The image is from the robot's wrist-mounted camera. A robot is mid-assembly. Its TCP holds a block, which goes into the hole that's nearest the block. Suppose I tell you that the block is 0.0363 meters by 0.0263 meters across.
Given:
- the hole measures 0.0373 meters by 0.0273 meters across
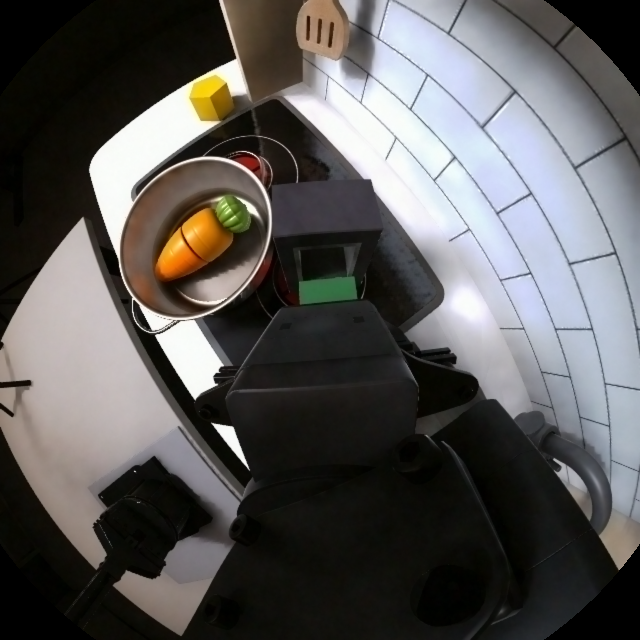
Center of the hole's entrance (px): (326, 265)
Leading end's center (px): (329, 296)
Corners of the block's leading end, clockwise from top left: (298, 281), (354, 276), (353, 308), (308, 312)
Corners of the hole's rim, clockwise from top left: (298, 250), (355, 246), (347, 276), (302, 280)
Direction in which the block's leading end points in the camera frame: [-0.06, -0.92, 0.38]
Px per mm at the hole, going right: 1.9
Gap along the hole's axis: 16.2 mm
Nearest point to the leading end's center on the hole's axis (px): (329, 293)
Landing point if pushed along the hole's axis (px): (325, 268)

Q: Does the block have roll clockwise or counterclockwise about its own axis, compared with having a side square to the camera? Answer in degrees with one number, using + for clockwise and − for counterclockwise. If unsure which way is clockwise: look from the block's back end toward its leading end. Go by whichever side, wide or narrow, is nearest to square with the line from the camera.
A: -1

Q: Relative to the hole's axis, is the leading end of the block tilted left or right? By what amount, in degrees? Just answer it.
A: 1° right

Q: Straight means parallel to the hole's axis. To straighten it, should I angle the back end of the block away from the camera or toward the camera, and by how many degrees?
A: Away from the camera, 9 degrees

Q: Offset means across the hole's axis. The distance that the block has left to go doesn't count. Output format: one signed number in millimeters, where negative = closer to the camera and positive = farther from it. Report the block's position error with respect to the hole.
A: 4.5

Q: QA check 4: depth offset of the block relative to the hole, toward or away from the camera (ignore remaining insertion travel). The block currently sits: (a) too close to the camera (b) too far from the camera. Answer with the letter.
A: b

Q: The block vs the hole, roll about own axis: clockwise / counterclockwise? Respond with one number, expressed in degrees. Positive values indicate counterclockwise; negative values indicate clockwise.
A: 5

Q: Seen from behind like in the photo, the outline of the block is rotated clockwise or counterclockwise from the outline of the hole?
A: counterclockwise
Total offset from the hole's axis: 4.5 mm
